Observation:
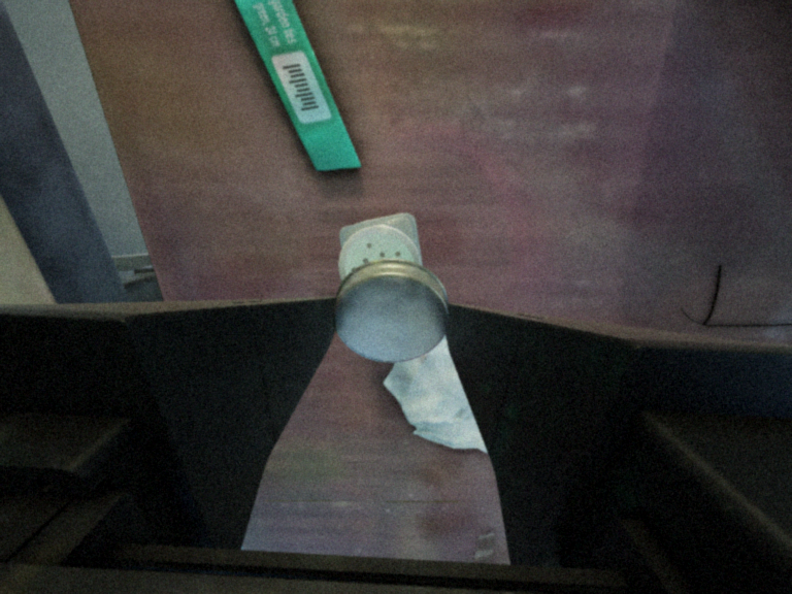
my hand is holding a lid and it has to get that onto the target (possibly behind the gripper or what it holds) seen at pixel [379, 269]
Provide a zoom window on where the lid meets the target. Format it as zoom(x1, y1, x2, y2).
zoom(280, 180, 490, 390)
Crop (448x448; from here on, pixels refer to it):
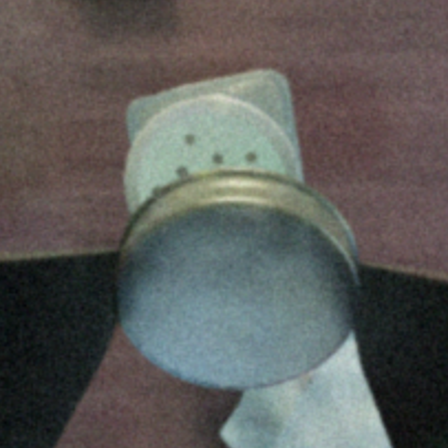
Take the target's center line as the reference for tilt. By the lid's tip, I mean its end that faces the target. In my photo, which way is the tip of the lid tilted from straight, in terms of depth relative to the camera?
Toward the camera
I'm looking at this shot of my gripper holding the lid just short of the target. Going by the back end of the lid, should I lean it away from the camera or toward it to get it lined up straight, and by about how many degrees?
Toward the camera, 16.0°
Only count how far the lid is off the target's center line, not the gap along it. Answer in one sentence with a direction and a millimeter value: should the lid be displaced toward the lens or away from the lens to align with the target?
It should be displaced 9.1 mm toward the lens.
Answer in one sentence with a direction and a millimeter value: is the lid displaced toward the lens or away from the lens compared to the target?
It is displaced 9.1 mm away from the lens.
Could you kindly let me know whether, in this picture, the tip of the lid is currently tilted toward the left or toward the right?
The tip is tilted toward the left.
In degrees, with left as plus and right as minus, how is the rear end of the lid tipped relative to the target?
-3.9°
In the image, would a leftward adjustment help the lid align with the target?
Yes
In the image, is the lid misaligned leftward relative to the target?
No
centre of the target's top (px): (211, 191)
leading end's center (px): (238, 271)
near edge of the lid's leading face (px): (268, 166)
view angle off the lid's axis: 37.1°
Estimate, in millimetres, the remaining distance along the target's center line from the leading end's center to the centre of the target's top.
Can't tell exactly when looking along the axis: roughly 11 to 24 mm. A side view would help.
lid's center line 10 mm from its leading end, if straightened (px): (236, 292)
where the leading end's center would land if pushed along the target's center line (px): (242, 239)
